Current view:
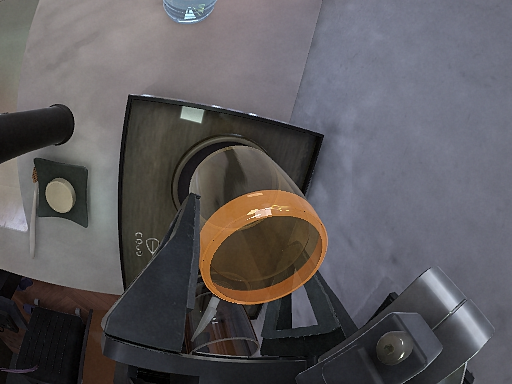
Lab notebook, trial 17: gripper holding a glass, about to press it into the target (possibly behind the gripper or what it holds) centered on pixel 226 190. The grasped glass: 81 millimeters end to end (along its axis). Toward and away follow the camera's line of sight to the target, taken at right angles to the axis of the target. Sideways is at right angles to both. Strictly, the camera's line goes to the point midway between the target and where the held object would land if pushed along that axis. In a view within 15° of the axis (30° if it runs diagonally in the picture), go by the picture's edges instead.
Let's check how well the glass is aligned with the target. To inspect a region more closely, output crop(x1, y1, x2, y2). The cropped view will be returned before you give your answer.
crop(110, 60, 340, 290)
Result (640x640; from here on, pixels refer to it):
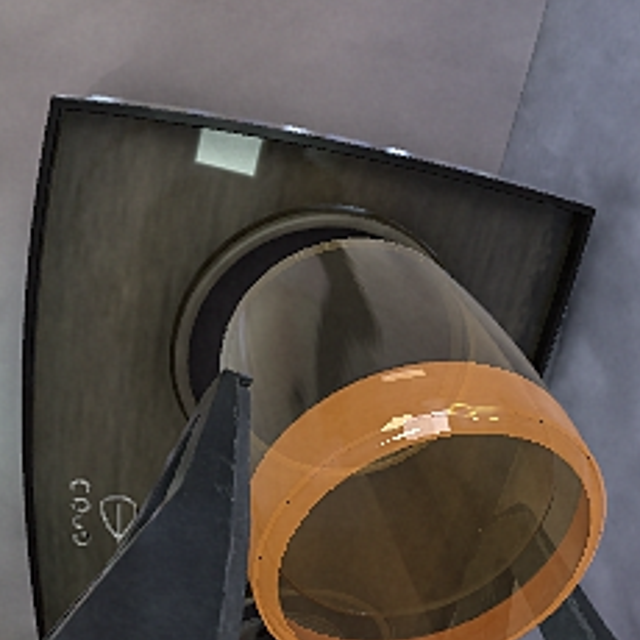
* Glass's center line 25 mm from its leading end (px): x=371, y=410
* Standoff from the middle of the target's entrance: 19 mm
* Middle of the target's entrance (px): x=324, y=362
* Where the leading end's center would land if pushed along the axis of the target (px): x=338, y=340
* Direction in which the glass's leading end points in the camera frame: [-0.26, -0.43, 0.86]
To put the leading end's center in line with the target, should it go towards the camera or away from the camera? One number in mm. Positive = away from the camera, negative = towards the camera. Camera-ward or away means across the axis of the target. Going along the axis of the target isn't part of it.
4
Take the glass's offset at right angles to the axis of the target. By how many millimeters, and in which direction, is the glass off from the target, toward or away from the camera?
4 mm toward the camera
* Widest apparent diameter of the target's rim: 272 px
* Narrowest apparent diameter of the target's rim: 244 px
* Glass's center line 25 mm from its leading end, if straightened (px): x=376, y=408
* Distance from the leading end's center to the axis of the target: 8 mm
